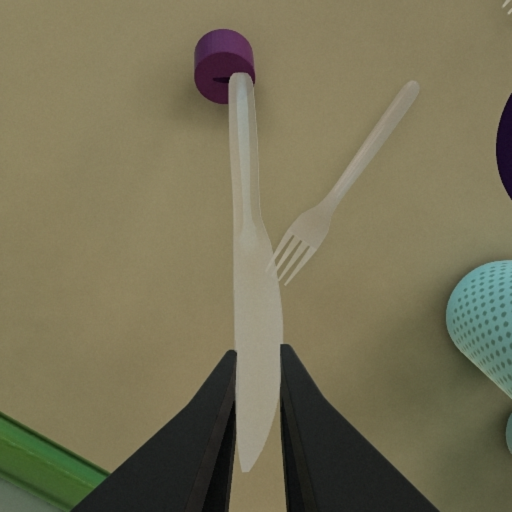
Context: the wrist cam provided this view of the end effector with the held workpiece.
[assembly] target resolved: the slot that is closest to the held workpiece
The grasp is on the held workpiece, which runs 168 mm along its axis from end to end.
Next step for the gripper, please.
Tilt the held workpiece's back end 4 degrees away from the camera, pivoting on its leading end. Shift the held workpiece 7.8 mm left and 6.2 mm away from the camera. Then push it straight in.
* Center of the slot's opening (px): (225, 80)
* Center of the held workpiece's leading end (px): (240, 72)
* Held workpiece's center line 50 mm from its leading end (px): (244, 146)
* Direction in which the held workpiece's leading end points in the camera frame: [-0.06, -0.88, 0.47]
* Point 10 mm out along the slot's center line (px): (225, 94)
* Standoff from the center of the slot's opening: 2.9 mm
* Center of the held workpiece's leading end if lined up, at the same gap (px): (225, 84)
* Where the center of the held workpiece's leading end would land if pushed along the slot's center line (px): (239, 68)
